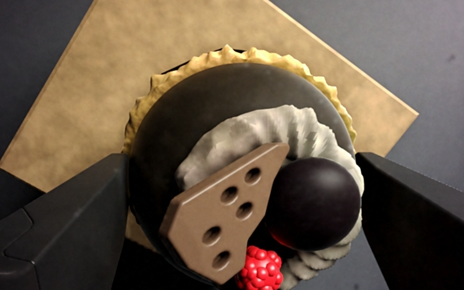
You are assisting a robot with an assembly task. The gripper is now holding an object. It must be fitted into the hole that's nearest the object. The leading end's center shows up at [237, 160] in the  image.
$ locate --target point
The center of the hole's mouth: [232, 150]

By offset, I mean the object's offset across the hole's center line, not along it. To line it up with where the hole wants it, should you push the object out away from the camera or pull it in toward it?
Push out
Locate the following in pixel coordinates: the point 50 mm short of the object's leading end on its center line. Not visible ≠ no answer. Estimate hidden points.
[267, 275]
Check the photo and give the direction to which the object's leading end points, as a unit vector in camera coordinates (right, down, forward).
[-0.09, -0.37, 0.93]
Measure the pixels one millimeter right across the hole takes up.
3.0
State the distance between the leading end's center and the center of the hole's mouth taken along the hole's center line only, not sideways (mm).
22 mm
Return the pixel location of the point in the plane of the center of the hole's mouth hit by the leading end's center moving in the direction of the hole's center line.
[231, 138]
